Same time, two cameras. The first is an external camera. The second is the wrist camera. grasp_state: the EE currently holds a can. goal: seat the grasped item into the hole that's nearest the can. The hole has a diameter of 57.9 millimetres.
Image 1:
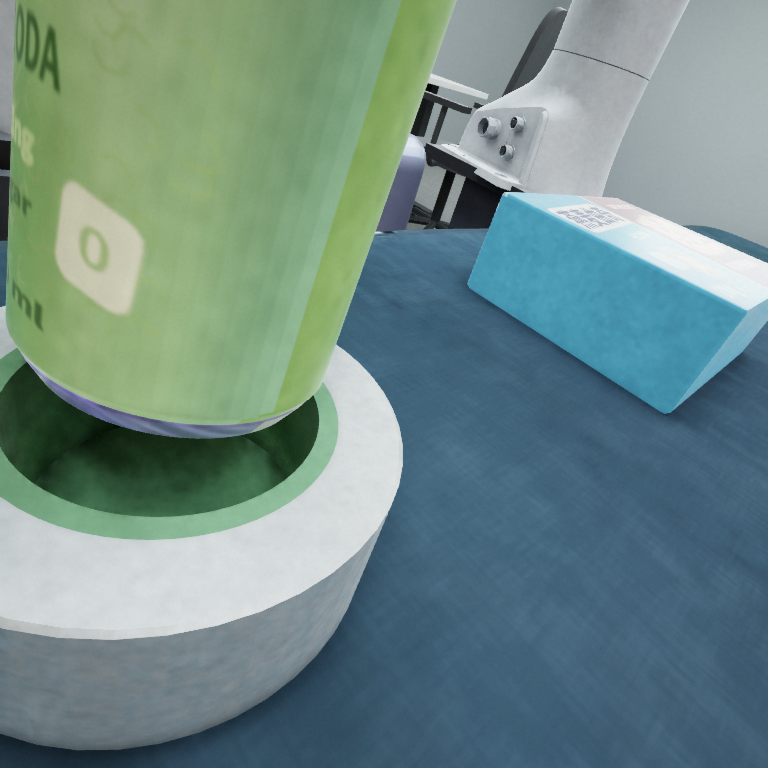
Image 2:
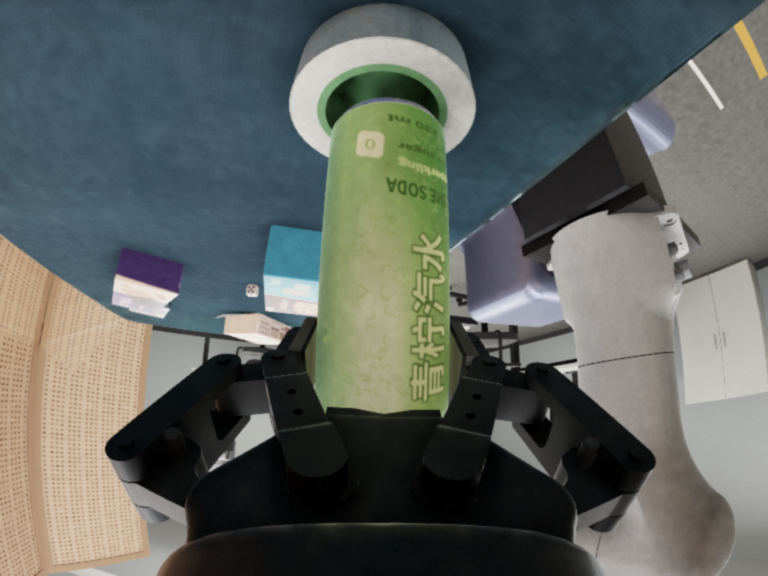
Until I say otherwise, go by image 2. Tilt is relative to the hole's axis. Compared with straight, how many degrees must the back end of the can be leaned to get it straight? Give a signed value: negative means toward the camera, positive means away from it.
-9.0°
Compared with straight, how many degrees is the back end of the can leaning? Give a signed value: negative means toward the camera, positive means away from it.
+9.0°
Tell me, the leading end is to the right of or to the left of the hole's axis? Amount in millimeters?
right, 3 mm
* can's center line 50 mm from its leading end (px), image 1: [234, 97]
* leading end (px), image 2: [388, 127]
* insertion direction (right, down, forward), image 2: [0.02, -0.95, 0.31]
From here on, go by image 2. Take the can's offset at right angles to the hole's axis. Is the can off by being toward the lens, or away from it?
Away from the lens, 4 mm.
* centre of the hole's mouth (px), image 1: [176, 400]
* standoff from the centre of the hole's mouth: 5 mm
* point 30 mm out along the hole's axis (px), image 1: [183, 261]
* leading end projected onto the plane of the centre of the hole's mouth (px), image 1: [178, 385]
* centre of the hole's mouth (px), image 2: [382, 115]
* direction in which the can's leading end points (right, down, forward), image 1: [-0.35, 0.84, 0.42]
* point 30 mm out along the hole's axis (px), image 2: [380, 159]
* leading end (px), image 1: [179, 364]
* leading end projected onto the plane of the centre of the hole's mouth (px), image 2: [388, 120]
